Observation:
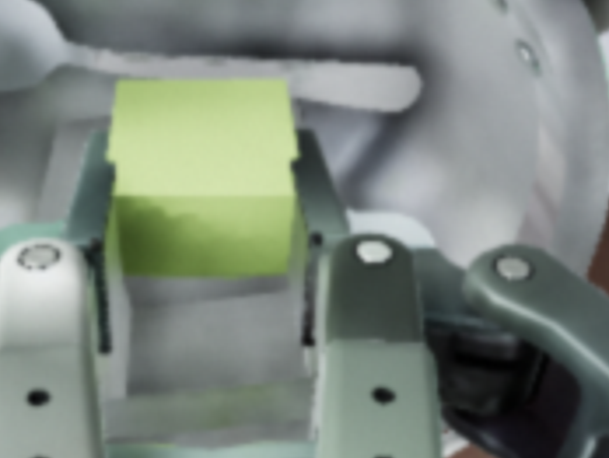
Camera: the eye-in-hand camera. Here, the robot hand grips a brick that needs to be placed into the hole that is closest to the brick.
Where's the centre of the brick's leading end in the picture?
[202, 228]

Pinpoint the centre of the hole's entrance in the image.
[204, 314]

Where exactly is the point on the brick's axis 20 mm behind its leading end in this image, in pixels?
[202, 148]

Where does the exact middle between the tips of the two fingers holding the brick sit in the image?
[204, 175]

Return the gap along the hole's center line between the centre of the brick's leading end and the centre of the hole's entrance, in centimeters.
0.46 cm

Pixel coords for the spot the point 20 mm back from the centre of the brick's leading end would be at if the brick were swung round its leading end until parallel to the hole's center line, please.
[185, 143]

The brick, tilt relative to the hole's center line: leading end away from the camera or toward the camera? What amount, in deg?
Away, 6°

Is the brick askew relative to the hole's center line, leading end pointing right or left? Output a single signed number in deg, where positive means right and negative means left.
-8

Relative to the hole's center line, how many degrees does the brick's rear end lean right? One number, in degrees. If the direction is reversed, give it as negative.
8

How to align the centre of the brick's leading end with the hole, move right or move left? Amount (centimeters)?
Left, 0.27 cm

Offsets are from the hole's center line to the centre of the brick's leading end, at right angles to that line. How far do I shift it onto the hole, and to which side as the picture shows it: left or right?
2.7 mm to the left

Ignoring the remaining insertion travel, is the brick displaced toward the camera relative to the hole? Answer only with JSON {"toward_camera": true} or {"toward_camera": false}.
{"toward_camera": false}

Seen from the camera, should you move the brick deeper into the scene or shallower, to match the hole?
Shallower

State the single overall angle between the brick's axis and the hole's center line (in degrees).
10°

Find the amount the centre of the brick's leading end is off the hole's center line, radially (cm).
1.84 cm
